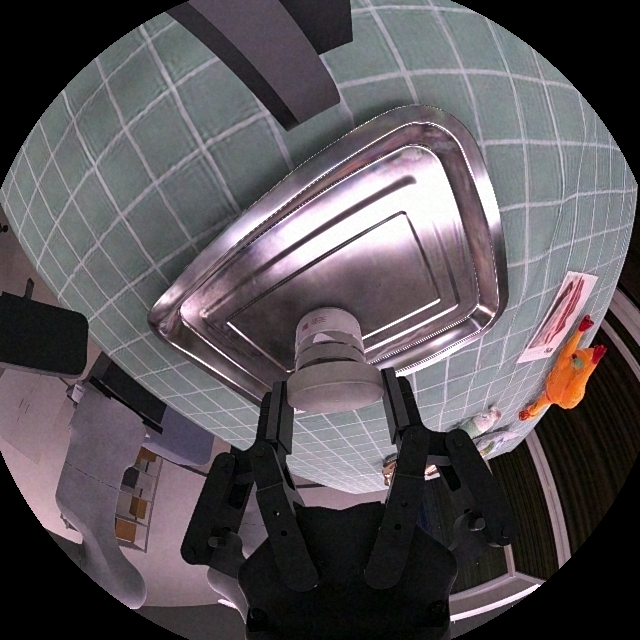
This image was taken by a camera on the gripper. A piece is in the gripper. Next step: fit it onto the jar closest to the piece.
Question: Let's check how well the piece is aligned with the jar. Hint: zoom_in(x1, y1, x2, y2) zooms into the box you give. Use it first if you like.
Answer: zoom_in(260, 290, 410, 440)
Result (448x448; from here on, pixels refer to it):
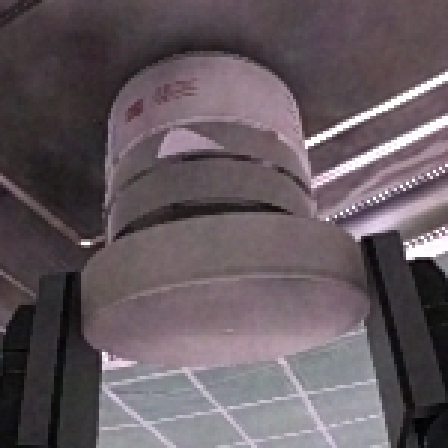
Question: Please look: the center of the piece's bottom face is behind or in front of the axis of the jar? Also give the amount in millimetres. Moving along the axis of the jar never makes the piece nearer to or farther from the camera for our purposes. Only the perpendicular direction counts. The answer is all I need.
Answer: In front, 12.9 mm
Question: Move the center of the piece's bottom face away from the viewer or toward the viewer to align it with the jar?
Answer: Away
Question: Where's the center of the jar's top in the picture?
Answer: (213, 266)
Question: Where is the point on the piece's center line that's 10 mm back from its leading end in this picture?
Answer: (227, 324)
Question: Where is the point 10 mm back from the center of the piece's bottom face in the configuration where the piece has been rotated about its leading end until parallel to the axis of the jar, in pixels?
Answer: (225, 319)
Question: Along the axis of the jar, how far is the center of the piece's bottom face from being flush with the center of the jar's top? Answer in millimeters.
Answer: 11.0 mm
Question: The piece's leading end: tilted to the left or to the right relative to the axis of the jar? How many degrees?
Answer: Left, 1 degree
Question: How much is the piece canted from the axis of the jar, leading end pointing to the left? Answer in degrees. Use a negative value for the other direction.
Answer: 1
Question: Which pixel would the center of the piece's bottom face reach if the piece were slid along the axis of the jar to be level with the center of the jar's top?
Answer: (219, 229)
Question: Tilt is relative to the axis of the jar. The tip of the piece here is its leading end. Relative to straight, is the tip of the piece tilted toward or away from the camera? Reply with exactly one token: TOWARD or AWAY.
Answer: TOWARD
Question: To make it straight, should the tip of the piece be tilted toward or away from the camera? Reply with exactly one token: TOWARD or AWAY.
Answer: AWAY
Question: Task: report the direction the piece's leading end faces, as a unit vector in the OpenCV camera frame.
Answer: [-0.06, -0.80, 0.59]
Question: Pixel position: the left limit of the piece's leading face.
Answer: (83, 285)
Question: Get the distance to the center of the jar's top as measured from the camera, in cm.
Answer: 15.3 cm
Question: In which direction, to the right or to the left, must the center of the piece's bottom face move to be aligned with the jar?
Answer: Left
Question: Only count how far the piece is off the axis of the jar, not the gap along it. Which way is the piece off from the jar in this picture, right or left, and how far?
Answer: Right, 1.8 mm
